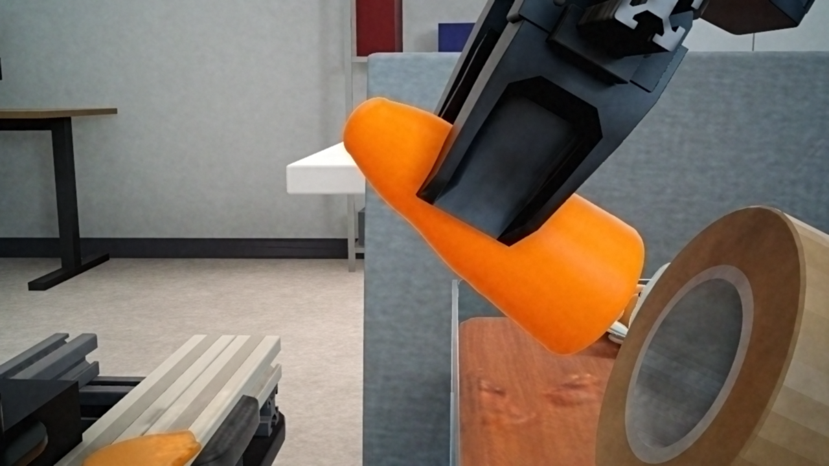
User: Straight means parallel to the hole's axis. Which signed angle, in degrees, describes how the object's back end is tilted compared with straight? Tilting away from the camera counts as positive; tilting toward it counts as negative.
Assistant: -10°
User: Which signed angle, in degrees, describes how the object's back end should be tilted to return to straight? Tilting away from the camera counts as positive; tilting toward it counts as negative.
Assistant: +10°
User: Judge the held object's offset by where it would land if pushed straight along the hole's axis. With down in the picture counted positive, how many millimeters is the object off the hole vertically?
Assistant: -4.9 mm
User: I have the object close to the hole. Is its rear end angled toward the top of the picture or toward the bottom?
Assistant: Top
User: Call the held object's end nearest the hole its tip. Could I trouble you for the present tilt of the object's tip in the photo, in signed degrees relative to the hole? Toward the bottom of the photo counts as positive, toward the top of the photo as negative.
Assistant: +7°
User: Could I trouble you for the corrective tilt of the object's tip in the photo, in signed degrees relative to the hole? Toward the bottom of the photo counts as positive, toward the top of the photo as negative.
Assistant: -7°
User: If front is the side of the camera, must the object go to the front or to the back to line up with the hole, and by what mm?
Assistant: To the front, 7.8 mm.
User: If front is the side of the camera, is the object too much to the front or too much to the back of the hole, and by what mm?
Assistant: Too much to the back, 7.8 mm.
